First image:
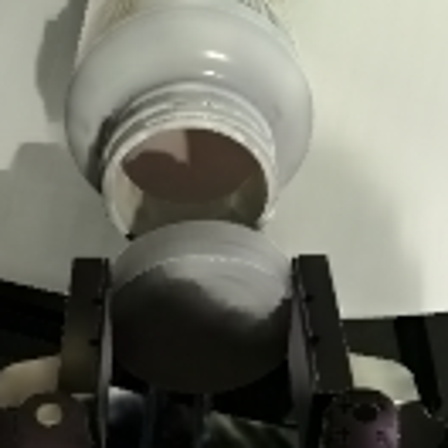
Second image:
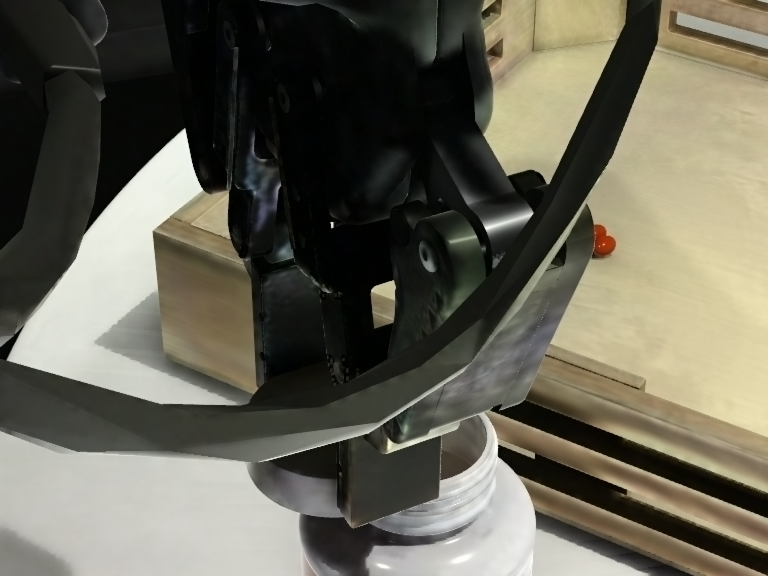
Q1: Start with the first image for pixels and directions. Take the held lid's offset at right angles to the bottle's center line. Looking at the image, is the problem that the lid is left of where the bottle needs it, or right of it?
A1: It's right of it.
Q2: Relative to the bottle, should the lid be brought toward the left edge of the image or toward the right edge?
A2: It should be brought toward the left edge.
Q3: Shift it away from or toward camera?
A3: Toward
